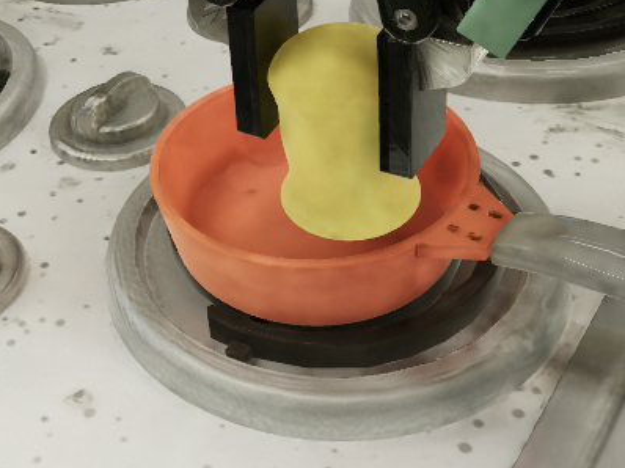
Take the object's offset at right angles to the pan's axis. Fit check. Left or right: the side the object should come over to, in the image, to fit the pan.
Left
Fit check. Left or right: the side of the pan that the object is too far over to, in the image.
Right
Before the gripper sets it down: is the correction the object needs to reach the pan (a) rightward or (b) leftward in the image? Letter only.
b
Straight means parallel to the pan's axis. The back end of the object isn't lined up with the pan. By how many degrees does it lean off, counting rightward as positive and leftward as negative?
-2°
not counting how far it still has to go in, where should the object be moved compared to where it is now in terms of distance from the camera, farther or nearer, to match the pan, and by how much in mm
farther, 24.2 mm
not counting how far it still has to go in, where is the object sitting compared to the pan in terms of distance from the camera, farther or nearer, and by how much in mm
nearer, 24.2 mm
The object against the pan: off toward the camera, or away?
toward the camera
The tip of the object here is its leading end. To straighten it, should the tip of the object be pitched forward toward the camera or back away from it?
The tip should be pitched forward toward the camera.
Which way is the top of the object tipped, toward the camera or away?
toward
